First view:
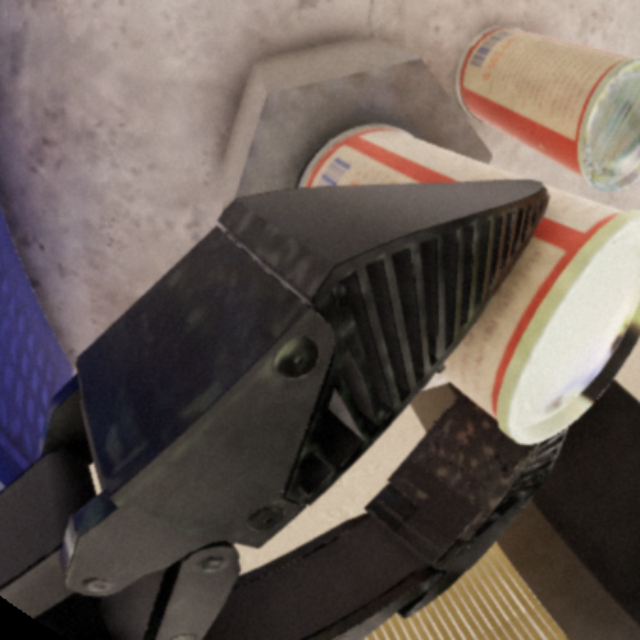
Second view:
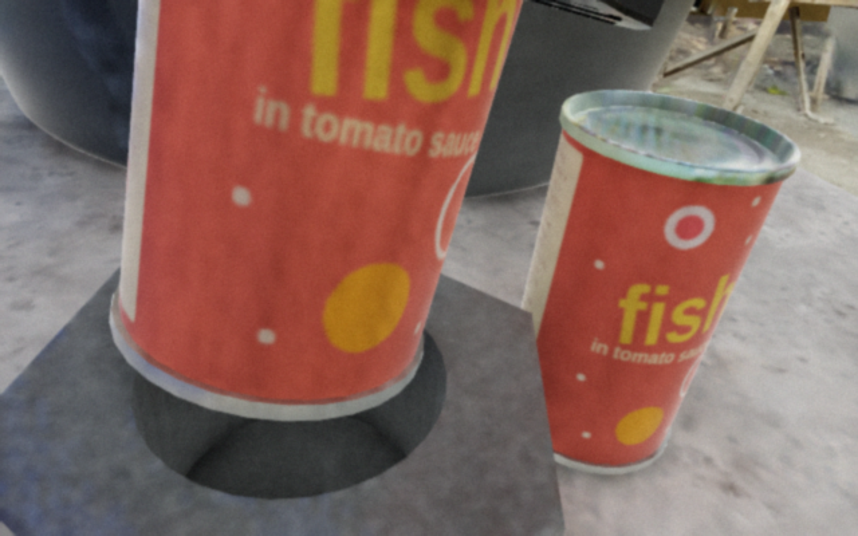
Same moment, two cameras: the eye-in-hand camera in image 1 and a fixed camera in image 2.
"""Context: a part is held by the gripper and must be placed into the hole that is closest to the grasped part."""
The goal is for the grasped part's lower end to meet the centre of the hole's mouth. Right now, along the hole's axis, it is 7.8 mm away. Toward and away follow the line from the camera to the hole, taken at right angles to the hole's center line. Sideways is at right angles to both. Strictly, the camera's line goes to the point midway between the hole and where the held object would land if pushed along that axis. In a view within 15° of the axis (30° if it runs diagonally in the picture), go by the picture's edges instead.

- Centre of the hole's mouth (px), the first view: [368, 197]

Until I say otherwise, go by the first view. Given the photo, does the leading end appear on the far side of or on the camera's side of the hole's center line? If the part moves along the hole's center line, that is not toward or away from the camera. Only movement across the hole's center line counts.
Camera's side

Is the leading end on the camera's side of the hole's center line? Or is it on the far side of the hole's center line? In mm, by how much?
Camera's side, 4.5 mm
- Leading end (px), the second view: [277, 323]
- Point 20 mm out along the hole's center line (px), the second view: [295, 273]
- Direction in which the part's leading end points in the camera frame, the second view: [-0.26, 0.88, 0.39]
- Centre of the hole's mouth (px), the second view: [297, 368]

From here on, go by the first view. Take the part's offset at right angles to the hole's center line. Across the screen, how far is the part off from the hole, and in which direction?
0.7 mm to the left

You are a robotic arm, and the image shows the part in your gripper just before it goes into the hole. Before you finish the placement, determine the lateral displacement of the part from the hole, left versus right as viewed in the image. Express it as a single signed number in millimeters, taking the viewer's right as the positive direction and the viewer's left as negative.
-0.7 mm
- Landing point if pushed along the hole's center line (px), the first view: [360, 189]
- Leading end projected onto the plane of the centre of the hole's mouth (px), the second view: [278, 357]
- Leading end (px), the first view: [367, 199]
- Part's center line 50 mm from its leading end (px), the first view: [472, 265]
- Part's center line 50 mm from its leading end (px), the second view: [335, 18]

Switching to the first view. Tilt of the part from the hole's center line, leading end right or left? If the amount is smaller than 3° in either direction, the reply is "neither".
Left
